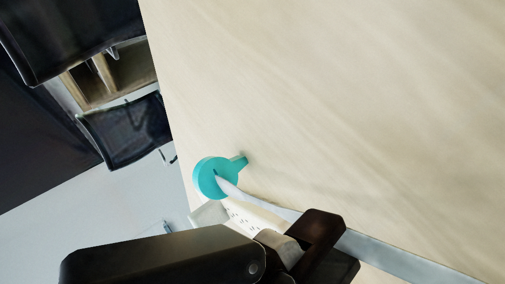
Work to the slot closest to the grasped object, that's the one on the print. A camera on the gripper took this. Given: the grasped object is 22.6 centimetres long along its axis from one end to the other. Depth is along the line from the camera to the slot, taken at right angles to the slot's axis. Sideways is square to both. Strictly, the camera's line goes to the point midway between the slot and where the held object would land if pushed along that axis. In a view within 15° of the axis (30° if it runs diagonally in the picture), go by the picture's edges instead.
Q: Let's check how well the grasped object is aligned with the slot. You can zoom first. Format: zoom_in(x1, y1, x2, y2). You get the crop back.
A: zoom_in(180, 120, 280, 220)
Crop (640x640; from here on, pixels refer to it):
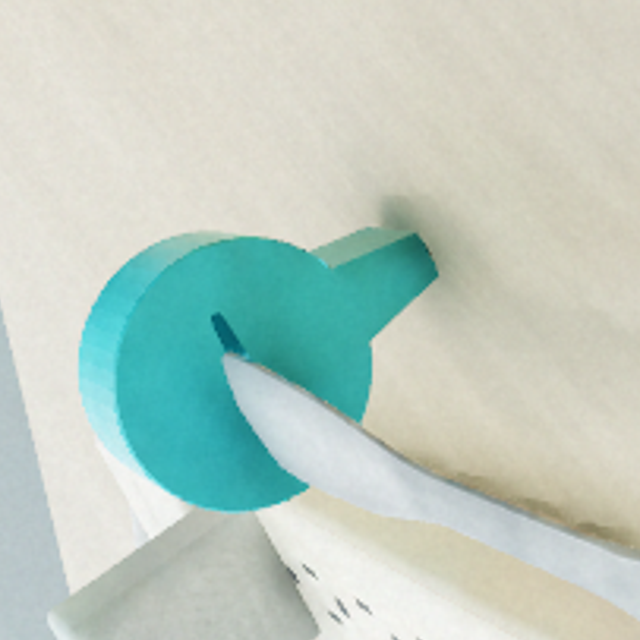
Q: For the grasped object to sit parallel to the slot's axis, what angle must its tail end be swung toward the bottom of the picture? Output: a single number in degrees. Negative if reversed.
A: -1
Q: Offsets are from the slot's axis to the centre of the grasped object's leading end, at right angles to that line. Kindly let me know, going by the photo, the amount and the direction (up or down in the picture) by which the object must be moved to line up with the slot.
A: Up, 4.6 mm
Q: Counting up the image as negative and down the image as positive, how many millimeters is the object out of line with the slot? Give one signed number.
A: +4.6 mm
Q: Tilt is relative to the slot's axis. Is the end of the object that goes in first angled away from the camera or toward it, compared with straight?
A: toward
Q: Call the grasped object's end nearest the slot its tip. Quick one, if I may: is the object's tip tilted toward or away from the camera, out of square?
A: Toward
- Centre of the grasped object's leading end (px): (242, 403)
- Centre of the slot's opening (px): (248, 374)
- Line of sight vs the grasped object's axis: 26 degrees
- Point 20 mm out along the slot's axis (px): (295, 391)
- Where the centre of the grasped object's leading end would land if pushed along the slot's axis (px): (236, 401)
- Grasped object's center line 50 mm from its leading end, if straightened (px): (374, 456)
